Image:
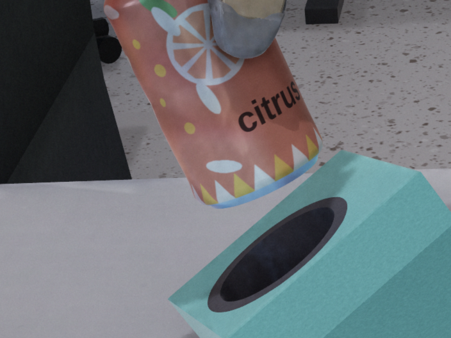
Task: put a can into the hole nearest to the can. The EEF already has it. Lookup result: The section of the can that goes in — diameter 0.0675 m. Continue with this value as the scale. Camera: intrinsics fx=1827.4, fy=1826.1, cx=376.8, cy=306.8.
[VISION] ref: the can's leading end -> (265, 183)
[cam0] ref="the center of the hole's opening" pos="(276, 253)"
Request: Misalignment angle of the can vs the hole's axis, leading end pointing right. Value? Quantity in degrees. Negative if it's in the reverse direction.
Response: -13

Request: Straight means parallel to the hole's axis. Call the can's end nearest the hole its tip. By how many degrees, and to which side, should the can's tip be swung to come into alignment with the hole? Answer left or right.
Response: 13 degrees, right

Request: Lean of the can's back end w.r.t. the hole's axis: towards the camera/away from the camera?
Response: away

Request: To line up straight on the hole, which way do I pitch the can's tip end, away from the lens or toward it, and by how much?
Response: Away from the lens, 2°

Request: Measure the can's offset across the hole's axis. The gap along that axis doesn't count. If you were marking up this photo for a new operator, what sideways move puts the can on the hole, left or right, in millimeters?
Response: Left, 17 mm

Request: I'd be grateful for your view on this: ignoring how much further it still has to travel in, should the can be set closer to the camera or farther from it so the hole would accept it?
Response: closer

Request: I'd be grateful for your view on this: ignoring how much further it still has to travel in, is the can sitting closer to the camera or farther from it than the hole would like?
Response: farther
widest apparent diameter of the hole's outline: 142 px
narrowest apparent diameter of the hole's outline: 41 px
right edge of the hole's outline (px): (332, 209)
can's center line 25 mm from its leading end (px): (243, 136)
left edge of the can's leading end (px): (212, 208)
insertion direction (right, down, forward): [0.58, 0.74, 0.35]
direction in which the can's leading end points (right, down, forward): [0.40, 0.86, 0.31]
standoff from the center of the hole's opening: 29 mm
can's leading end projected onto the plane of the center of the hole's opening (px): (301, 229)
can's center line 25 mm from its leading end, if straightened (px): (233, 143)
